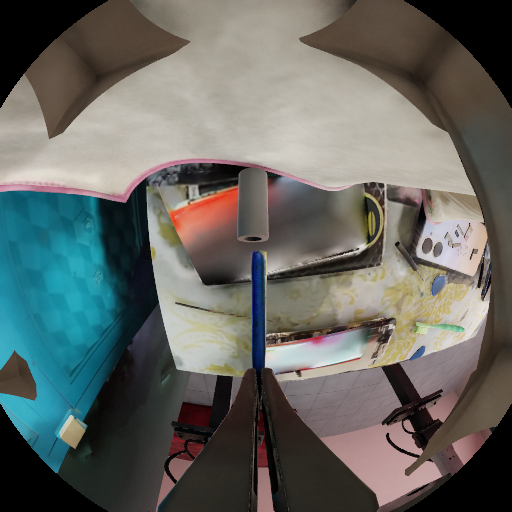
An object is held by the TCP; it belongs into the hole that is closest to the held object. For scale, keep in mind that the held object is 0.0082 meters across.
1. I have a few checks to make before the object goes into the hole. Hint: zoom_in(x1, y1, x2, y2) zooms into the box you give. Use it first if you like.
zoom_in(210, 220, 320, 330)
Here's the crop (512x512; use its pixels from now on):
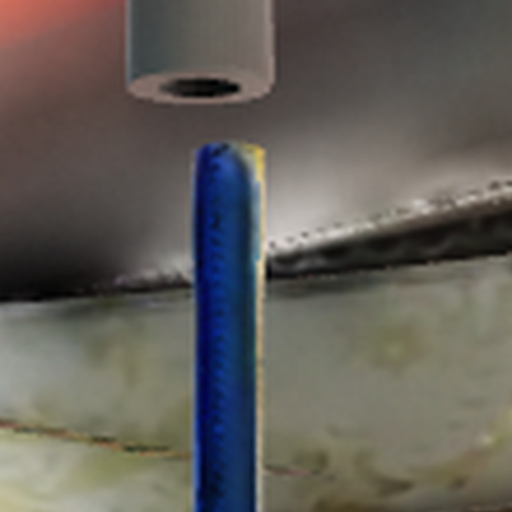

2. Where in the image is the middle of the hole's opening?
[199, 88]

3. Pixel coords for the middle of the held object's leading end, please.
[228, 154]

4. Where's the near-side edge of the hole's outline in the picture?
[198, 78]

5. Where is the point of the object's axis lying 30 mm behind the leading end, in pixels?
[227, 416]

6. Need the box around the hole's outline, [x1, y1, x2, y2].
[157, 78, 241, 97]

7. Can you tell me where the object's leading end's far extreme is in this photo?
[228, 165]

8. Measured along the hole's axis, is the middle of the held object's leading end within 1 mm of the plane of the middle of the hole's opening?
no

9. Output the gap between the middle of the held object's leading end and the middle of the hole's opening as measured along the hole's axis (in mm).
7.8 mm

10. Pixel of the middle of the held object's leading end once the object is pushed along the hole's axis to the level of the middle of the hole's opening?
[228, 88]

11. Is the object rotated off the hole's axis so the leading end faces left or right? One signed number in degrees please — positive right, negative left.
1

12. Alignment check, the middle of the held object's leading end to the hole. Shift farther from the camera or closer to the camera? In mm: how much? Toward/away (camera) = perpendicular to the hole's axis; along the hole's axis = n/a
Hard to tell from this view: probably between 4.0 mm closer and 7.0 mm farther. I'd look again from closer, or from another side.

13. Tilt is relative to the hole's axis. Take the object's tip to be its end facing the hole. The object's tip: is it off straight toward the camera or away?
Away, by 11°.

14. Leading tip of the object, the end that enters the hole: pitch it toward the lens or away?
Toward the lens
